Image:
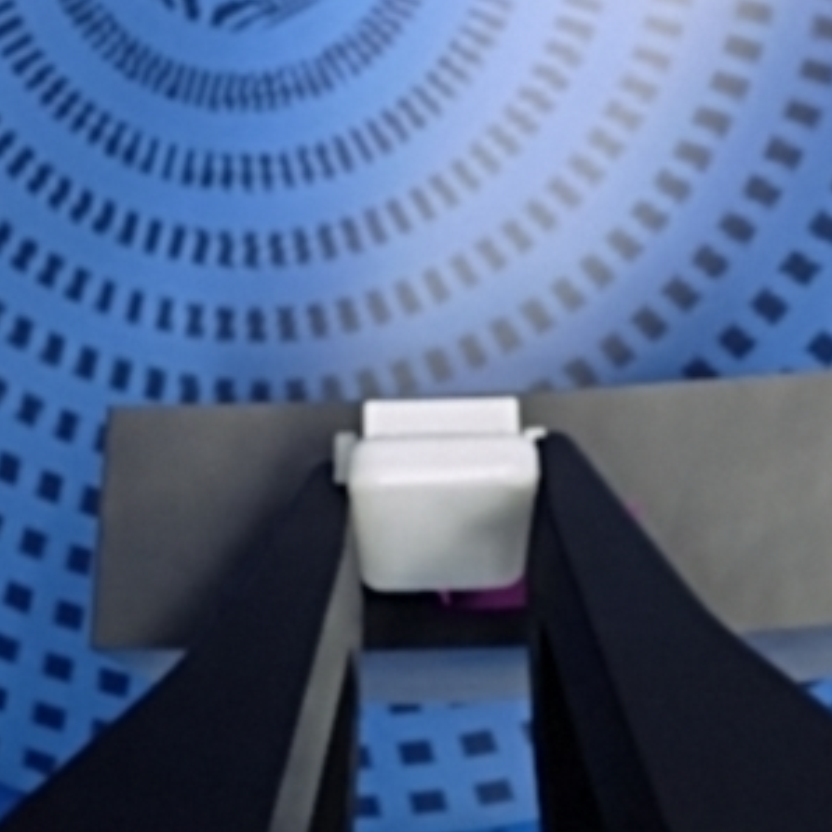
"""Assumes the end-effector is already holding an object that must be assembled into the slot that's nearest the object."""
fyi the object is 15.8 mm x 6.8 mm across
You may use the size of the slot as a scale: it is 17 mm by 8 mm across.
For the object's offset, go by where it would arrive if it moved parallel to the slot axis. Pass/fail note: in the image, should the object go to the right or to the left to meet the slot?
To the right

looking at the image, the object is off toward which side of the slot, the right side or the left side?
the left side

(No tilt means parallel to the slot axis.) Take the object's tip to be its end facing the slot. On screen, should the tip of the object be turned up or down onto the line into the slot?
up

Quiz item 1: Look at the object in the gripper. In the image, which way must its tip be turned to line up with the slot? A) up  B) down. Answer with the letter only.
A

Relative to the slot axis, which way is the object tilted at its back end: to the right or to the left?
right

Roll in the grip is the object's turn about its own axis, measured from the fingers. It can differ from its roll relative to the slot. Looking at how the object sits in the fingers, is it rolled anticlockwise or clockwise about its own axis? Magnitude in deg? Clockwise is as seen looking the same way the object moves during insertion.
anticlockwise, 1 deg

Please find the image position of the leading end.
[440, 556]

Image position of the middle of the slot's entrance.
[525, 562]

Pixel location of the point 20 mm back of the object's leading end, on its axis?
[441, 459]

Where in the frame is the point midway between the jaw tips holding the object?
[443, 503]

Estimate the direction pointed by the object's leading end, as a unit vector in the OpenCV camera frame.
[-0.02, 0.66, 0.75]

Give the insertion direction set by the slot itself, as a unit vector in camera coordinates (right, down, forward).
[0.10, 0.55, 0.83]

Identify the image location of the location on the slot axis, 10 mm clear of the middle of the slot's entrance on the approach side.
[517, 536]

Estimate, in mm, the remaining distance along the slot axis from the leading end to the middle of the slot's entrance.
Unclear when looking along the axis: about 0 to 12 mm. A look from the side would help.

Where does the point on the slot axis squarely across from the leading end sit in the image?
[521, 550]

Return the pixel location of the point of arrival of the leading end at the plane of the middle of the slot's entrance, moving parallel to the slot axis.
[447, 568]

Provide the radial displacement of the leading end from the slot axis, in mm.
7 mm
